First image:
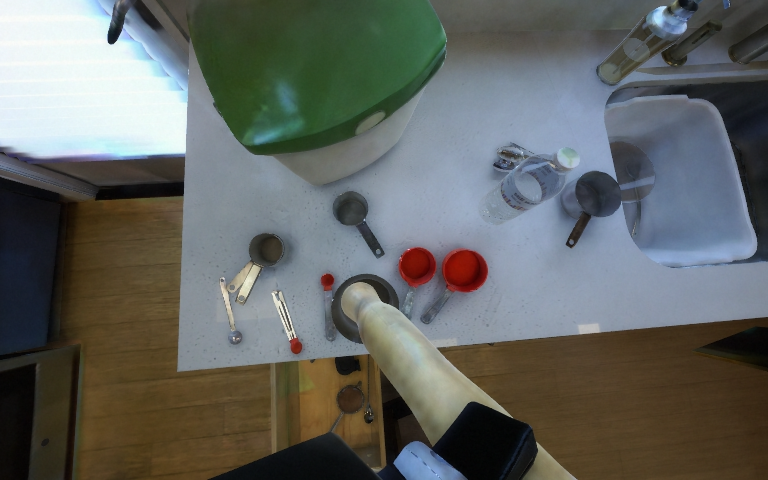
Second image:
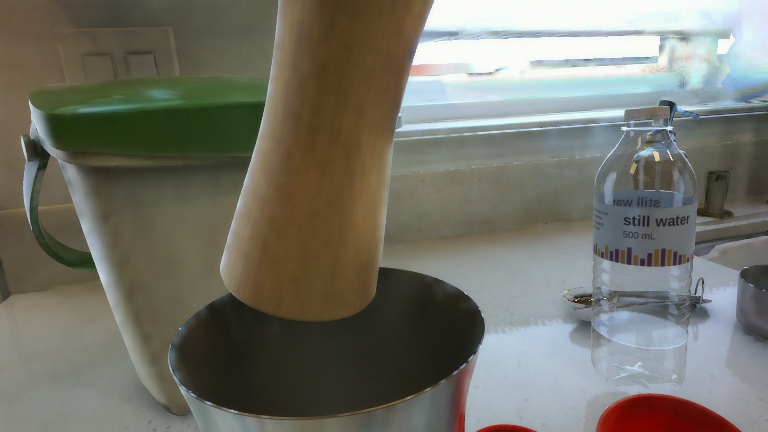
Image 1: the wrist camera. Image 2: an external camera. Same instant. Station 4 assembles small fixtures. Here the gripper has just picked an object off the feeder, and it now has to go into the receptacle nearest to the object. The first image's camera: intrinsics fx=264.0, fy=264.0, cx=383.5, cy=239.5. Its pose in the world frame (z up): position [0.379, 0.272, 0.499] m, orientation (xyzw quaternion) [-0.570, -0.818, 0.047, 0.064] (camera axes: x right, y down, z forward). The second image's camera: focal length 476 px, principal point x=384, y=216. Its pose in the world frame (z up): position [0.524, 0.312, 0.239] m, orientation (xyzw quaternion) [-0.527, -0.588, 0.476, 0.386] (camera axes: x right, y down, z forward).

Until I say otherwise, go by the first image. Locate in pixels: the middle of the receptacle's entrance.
x=365, y=308
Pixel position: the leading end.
x=359, y=300
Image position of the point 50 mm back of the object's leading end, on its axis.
x=369, y=313
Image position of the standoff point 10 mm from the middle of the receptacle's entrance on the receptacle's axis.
x=365, y=309
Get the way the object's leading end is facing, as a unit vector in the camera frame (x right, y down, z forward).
[-0.29, -0.02, 0.96]
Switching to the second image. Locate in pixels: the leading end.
x=299, y=279
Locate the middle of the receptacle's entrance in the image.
x=331, y=322
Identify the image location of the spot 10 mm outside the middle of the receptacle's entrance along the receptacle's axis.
x=328, y=287
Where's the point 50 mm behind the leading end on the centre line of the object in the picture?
x=334, y=100
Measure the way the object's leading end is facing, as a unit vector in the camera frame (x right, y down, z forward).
[-0.23, 0.91, 0.35]
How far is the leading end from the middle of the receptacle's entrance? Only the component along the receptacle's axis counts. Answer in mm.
9.3 mm
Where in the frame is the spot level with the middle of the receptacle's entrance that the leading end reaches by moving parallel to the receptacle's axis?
x=302, y=310
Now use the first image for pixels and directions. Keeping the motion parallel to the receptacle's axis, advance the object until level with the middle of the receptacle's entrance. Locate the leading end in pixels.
x=359, y=299
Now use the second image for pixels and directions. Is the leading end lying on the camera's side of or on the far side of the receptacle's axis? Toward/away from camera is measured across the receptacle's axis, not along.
Far side
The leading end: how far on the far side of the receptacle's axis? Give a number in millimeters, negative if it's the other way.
9.4
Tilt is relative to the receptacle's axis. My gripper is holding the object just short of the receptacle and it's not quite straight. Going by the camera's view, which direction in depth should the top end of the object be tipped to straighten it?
Away from the camera
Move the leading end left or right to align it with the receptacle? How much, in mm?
Right, 7.4 mm
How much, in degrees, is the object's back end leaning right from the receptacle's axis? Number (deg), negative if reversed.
14.5
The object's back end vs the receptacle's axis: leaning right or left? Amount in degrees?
Right, 14.5 degrees
